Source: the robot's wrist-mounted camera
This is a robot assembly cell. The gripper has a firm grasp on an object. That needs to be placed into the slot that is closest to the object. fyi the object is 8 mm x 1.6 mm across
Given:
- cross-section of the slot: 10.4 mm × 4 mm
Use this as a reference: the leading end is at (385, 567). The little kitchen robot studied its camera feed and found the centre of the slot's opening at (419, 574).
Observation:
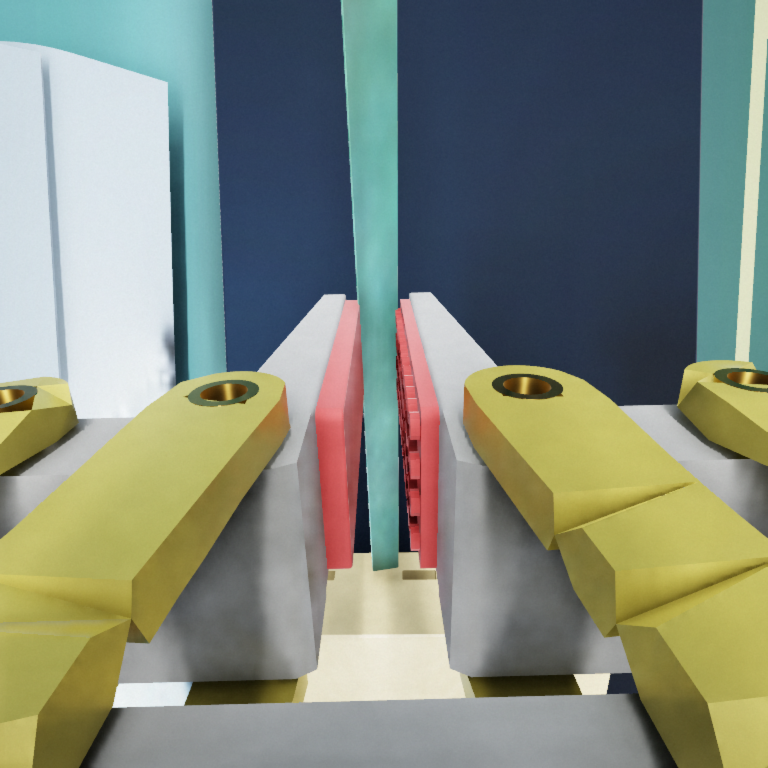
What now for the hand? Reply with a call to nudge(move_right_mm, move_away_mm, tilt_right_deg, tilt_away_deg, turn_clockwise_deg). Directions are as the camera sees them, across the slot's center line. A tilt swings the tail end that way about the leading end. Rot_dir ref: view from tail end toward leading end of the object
nudge(10.3, -0.2, -1, 15, 10)
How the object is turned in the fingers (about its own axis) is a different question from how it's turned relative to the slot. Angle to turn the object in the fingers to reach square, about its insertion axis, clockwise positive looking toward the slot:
+8.2°
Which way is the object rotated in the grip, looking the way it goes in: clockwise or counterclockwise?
counterclockwise
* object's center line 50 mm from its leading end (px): (381, 448)
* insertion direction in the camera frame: [0.03, 0.93, 0.37]
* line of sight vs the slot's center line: 47.6°
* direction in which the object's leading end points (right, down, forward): [0.02, 0.80, 0.60]
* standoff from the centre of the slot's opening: 2.8 mm
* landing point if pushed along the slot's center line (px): (385, 574)
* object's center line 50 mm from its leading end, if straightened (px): (380, 420)
